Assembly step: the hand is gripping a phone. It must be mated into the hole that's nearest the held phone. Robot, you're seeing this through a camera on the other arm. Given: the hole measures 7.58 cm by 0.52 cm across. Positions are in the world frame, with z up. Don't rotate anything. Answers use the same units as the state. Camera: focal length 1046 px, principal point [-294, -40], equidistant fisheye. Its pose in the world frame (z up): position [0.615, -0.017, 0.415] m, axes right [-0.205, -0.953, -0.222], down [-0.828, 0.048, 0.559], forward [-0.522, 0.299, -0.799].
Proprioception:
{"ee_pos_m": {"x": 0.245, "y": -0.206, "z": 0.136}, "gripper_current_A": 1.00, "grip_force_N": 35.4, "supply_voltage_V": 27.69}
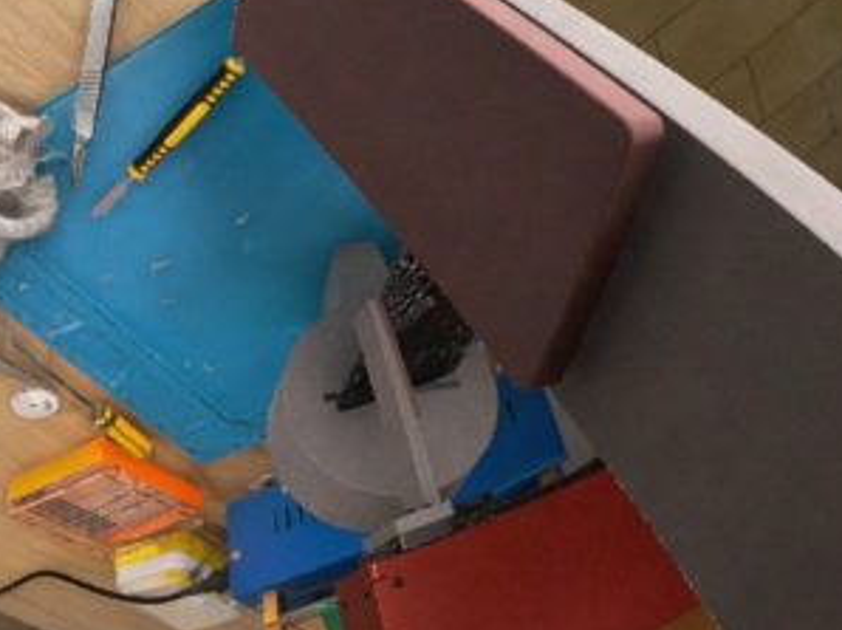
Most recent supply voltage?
27.69 V

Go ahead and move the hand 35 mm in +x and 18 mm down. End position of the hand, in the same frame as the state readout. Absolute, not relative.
{"x": 0.280, "y": -0.206, "z": 0.118}
